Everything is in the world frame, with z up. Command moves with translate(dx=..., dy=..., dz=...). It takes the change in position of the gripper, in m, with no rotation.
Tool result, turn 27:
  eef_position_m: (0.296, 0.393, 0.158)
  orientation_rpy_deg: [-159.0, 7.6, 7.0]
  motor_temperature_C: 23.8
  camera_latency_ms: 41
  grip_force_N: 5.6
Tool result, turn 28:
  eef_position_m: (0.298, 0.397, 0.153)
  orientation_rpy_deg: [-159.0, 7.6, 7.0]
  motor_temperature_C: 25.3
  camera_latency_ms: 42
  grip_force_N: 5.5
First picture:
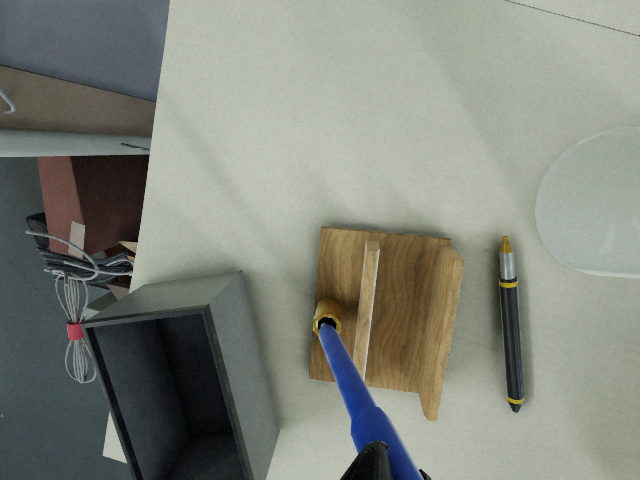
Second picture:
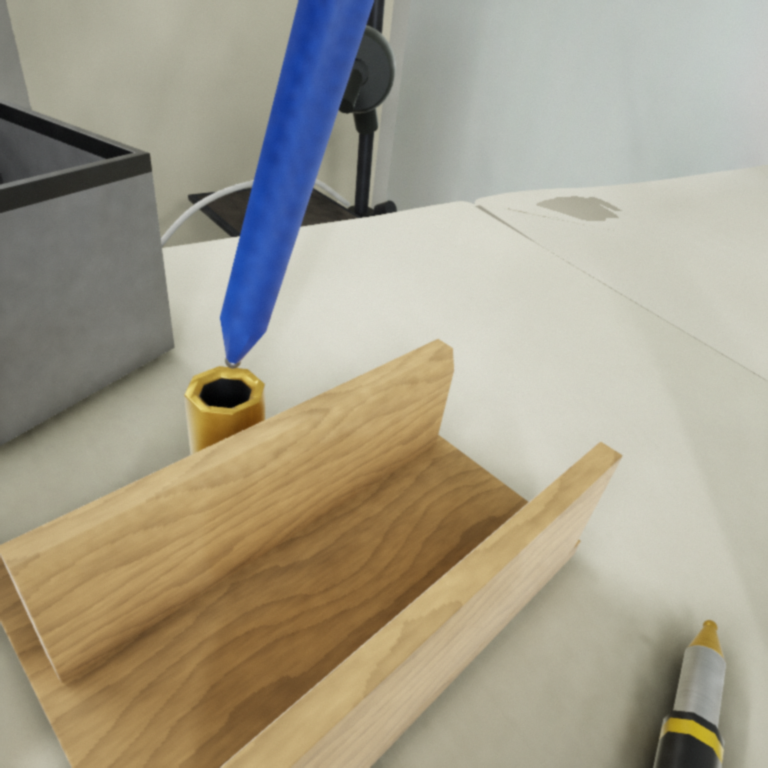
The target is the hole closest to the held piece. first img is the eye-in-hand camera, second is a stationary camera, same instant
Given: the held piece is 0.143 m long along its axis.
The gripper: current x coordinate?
0.298

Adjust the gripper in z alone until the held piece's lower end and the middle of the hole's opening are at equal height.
translate(dx=0.000, dy=0.000, dz=-0.004)

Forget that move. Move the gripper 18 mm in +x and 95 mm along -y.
translate(dx=0.018, dy=-0.095, dz=0.000)
